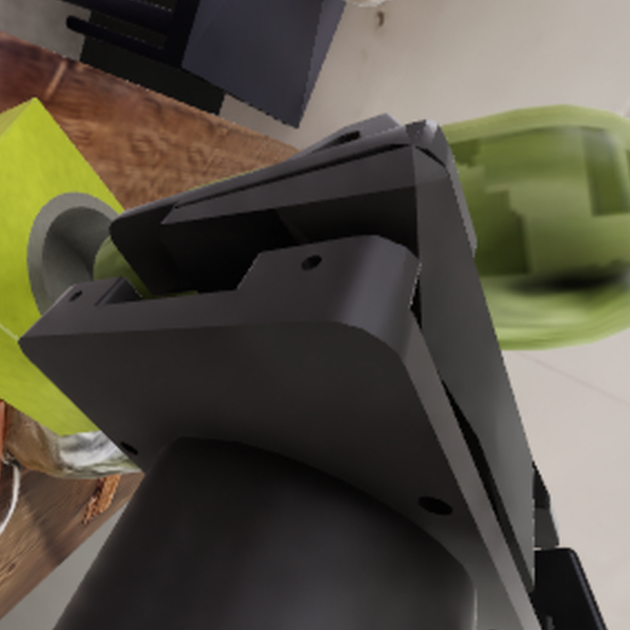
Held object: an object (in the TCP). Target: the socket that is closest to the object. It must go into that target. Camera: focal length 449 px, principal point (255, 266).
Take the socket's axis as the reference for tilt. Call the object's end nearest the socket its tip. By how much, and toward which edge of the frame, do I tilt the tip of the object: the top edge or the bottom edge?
5° toward the bottom edge

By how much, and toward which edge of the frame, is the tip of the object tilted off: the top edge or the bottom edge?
5° toward the top edge

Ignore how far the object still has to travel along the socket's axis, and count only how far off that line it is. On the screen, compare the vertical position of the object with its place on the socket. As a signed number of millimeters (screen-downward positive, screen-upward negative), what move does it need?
-3.7 mm

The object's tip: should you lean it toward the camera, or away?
toward

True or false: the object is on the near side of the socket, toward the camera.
False

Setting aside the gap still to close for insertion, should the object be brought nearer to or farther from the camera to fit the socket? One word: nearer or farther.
nearer
